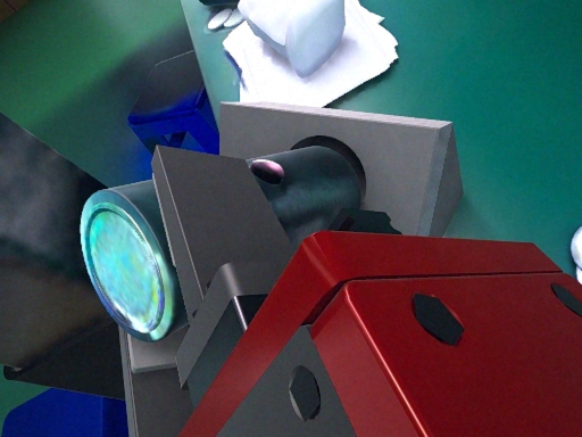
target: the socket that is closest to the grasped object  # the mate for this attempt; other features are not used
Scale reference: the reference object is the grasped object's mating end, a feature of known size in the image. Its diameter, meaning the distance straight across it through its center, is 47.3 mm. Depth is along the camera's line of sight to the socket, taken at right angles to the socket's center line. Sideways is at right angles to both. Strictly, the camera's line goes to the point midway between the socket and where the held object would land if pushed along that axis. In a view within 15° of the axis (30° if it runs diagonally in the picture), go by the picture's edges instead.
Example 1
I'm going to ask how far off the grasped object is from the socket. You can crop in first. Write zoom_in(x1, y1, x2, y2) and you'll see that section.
zoom_in(60, 30, 410, 380)
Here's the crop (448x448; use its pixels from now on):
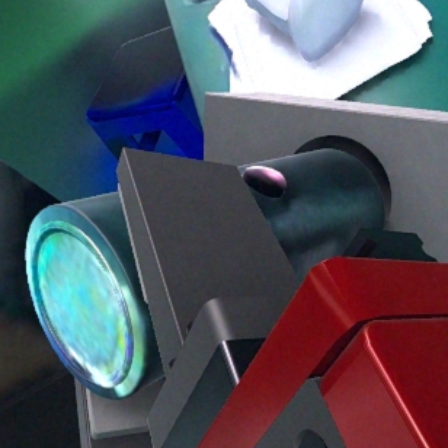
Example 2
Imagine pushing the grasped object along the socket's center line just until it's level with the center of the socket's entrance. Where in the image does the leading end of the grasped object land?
[336, 206]
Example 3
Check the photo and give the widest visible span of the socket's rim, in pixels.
120 px
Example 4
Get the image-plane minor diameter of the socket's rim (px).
108 px
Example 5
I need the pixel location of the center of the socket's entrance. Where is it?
[333, 196]
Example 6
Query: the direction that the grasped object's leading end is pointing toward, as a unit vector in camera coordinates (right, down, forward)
[0.59, -0.26, 0.76]
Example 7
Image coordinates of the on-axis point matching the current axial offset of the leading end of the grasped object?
[329, 198]
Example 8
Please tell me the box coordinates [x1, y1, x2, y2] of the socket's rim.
[280, 135, 391, 253]
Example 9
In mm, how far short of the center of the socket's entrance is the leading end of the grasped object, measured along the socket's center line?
3.6 mm
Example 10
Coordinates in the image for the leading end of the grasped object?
[333, 208]
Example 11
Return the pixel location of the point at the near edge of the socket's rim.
[385, 170]
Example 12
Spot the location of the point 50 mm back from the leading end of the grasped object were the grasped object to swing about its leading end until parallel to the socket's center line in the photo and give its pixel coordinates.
[269, 241]
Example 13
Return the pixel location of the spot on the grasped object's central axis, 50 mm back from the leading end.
[250, 240]
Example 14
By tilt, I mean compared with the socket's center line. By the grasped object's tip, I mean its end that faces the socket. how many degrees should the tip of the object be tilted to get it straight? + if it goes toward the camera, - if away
-7.9°
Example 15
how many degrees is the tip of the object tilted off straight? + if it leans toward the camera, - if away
+7.9°
